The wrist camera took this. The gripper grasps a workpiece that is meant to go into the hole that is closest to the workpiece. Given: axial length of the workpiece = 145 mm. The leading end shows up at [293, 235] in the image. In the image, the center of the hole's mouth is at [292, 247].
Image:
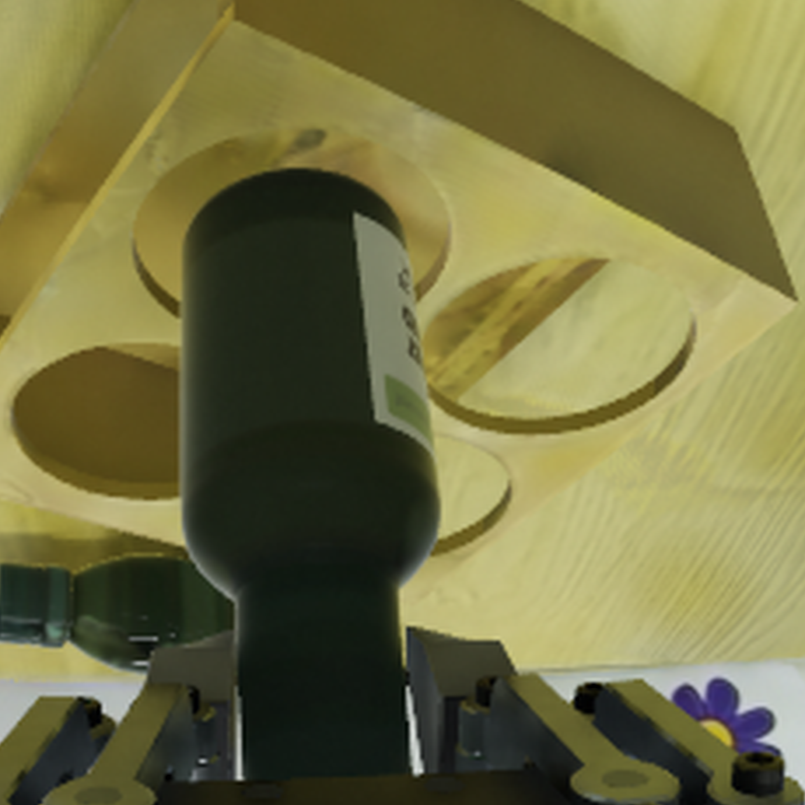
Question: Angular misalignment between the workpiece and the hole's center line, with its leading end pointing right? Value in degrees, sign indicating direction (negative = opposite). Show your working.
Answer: Leading end at [293, 235]
50 mm back along its center line: [305, 433]
If it were straight, that would be at [302, 430]
The difference has a component of 3.0 px right
At about 5.35 px/mm, that's 3.0 / 5.35 = 0.6 mm
Its back end leans asin(0.6 / 50) = 1° that way, so its leading end points left
So: -1

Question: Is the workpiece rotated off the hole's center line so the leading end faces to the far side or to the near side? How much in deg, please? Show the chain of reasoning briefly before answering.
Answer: Leading end at [293, 235]
50 mm back along its center line: [305, 433]
If it were straight, that would be at [302, 430]
The difference has a component of 3.3 px to the far side
At about 3.07 px/mm, that's 3.3 / 3.07 = 1.1 mm
Its back end leans asin(1.1 / 50) = 1° that way, so its leading end points to the near side
So: near side, 1°

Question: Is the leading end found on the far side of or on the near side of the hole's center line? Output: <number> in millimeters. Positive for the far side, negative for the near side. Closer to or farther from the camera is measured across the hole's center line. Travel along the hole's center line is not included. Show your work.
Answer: Leading end at [293, 235], hole at [292, 247]
Gap along the axis ≈ 2.8 mm
Pushed straight in, it lands at [292, 226]
Its miss has a component of 21.9 px to the near side
Scale that way ≈ 3.22 px/mm
Offset = 21.9 / 3.22 = 6.8 mm
So: -6.8

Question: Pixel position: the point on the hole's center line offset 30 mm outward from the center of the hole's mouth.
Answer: [297, 356]

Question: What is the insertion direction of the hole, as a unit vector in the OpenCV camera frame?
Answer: [-0.03, -0.84, 0.55]

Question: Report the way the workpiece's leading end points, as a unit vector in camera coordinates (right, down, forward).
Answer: [-0.04, -0.85, 0.53]

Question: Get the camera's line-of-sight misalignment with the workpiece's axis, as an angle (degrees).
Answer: 48°

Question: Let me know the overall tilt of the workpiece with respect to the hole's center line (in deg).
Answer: 1°
